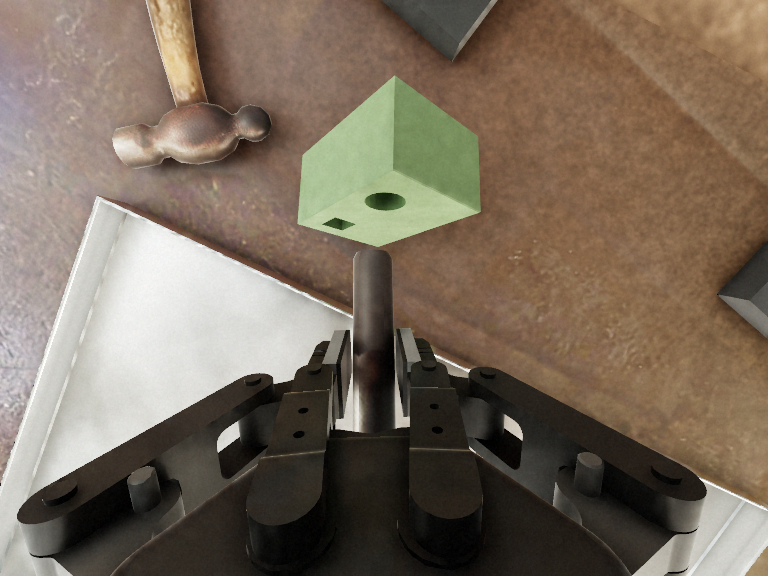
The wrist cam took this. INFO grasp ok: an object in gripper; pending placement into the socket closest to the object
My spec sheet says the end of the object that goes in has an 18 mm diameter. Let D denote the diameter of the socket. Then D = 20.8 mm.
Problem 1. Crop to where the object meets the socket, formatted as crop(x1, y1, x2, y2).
crop(260, 150, 560, 450)
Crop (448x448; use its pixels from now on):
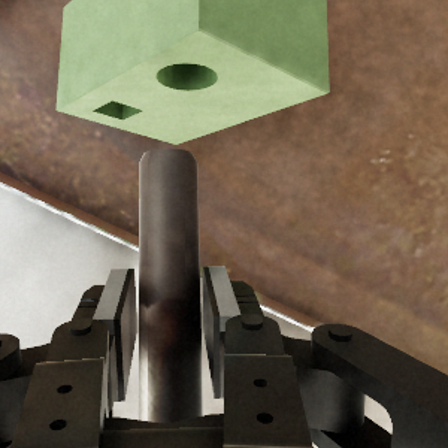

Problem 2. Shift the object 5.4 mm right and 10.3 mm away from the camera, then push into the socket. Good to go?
Not yet. Tilt the object's tail end 2.1° left and 4.7° towards the camera, pivoting on its leading end. Then make that move, and push it straight in.

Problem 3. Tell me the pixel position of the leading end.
[168, 154]

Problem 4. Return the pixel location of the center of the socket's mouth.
[187, 77]

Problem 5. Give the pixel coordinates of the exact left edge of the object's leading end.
[141, 154]

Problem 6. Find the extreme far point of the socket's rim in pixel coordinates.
[186, 90]

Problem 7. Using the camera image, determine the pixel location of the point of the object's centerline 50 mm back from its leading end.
[169, 320]

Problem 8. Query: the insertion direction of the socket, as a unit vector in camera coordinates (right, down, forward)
[0.02, -0.98, 0.19]

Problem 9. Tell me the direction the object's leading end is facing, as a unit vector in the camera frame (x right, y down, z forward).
[-0.01, -0.99, 0.11]

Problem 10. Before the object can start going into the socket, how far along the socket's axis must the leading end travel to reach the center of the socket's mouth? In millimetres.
30.0 mm

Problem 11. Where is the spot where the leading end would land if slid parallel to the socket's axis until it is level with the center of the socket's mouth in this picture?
[170, 63]

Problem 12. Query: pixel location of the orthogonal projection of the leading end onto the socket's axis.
[185, 163]

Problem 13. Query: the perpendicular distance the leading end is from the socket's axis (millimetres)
11.6 mm
